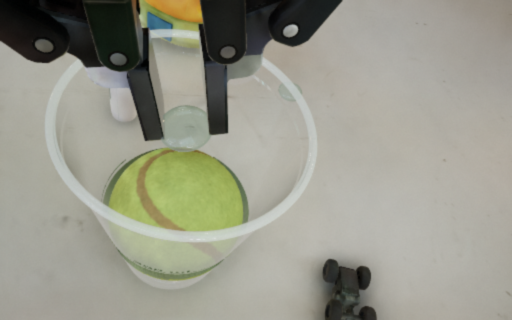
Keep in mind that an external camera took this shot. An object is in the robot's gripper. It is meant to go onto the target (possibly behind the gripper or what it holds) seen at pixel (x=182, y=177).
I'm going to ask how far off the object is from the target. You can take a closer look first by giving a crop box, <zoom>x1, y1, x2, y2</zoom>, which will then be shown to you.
<zoom>130, 110, 250, 230</zoom>
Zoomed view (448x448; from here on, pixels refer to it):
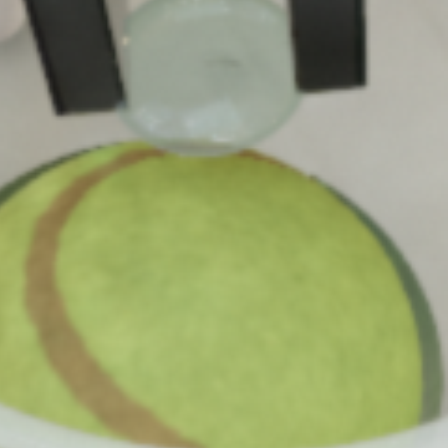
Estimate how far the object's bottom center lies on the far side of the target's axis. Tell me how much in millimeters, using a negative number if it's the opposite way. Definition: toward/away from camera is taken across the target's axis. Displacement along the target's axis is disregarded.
3
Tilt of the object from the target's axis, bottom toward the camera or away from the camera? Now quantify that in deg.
3° away
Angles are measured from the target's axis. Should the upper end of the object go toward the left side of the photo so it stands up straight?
No
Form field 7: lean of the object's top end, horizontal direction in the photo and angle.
Left, 10°
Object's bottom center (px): [210, 85]
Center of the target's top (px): [196, 250]
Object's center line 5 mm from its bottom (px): [205, 55]
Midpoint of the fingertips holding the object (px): [205, 29]
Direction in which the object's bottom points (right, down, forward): [-0.05, 0.54, 0.84]
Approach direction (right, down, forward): [-0.22, 0.57, 0.79]
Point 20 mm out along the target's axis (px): [210, 149]
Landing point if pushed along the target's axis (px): [191, 225]
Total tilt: 10°
